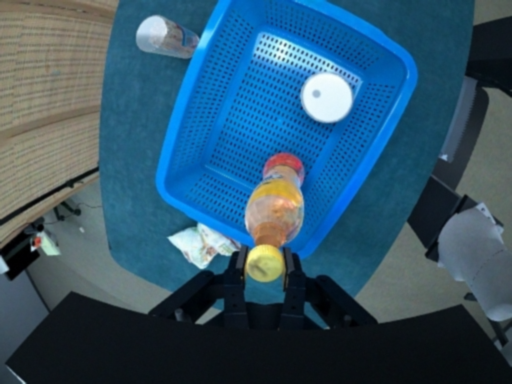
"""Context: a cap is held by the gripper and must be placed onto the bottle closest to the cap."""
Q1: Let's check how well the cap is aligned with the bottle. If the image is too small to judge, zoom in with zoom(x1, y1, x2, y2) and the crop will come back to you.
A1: zoom(210, 200, 310, 300)
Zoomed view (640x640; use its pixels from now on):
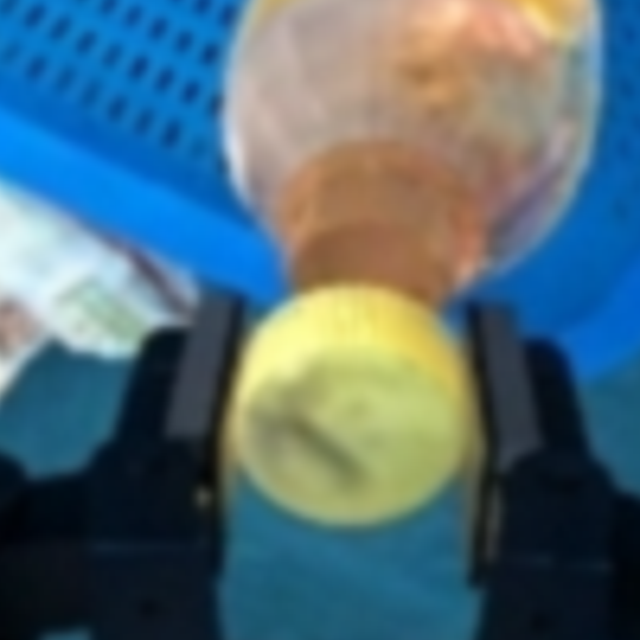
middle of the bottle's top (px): (368, 282)
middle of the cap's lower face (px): (352, 381)
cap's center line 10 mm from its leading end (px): (352, 423)
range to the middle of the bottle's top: 21.1 cm
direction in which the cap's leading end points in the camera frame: [0.04, -0.28, 0.96]
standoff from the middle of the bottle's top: 16.8 mm
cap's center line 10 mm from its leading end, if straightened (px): (342, 430)
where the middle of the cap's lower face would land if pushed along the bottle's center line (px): (368, 307)
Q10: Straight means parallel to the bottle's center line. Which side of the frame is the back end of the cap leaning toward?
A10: Right
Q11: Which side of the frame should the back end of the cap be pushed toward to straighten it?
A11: Left
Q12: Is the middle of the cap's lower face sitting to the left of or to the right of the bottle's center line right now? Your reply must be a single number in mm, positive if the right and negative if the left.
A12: 0.8
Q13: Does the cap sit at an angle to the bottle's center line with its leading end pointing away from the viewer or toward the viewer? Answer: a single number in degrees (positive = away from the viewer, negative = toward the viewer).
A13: 9
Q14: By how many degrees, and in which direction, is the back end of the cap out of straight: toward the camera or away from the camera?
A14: 9°, toward the camera
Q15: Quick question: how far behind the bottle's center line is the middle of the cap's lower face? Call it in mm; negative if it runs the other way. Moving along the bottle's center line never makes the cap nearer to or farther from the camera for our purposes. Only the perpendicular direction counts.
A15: 4.5
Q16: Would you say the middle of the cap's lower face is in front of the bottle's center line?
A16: no
